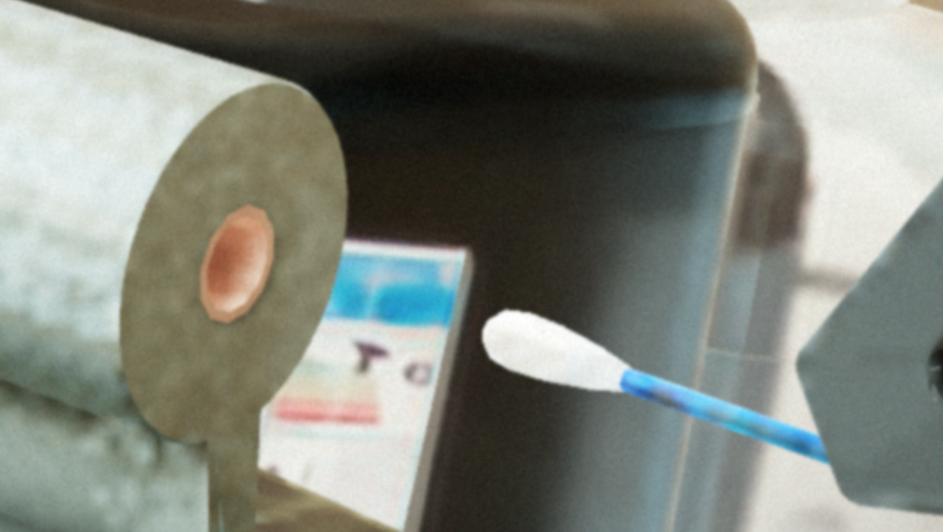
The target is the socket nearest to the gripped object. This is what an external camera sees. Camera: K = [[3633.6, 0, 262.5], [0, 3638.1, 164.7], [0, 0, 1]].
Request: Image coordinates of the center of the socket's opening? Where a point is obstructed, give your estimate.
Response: (237, 264)

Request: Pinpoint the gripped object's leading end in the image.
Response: (488, 330)

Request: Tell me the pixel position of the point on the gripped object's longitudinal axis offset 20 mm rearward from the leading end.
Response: (657, 390)

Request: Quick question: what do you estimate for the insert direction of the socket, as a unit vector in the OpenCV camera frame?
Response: [-0.79, -0.25, 0.55]

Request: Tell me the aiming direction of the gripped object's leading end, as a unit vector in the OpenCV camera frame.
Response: [-0.75, -0.25, 0.61]

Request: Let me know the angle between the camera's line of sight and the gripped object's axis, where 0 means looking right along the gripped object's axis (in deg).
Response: 57

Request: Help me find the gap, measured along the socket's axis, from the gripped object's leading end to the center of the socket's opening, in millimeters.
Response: 29.7

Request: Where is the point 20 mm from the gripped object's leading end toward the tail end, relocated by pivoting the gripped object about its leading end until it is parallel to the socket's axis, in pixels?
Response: (665, 389)

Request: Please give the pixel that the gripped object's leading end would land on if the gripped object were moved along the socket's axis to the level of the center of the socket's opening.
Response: (245, 249)

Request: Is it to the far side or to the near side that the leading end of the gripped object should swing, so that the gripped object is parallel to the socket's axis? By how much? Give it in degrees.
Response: 4° to the near side

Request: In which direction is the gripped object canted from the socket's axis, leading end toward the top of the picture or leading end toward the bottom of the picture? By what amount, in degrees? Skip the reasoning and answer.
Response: 1° up

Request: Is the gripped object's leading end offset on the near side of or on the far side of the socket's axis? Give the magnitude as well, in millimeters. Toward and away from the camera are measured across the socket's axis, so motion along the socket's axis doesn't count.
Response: 0.5 mm to the far side

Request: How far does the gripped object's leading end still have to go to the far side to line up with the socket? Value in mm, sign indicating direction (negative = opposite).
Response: -0.5

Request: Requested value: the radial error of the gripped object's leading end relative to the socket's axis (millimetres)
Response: 1.8
